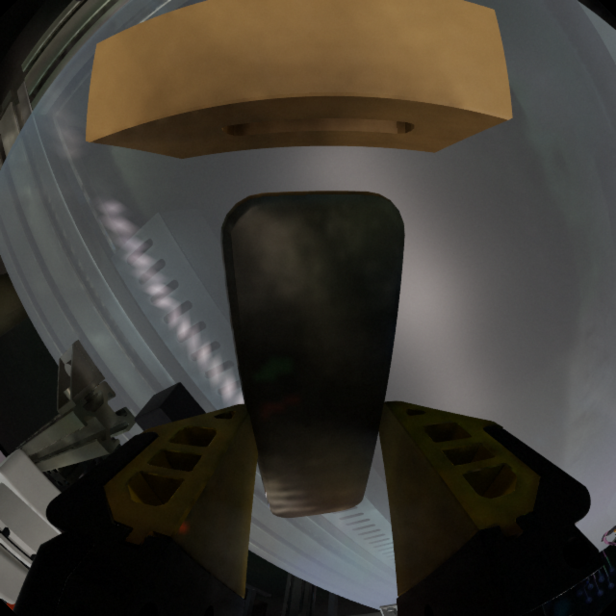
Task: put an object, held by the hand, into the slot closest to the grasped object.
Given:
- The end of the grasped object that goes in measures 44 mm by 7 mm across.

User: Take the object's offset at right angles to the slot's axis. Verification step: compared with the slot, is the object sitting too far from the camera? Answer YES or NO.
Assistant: NO
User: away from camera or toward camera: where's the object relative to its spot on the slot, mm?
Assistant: toward camera, 9.0 mm
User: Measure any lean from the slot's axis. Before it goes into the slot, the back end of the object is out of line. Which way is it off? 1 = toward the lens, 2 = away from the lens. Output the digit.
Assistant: 2
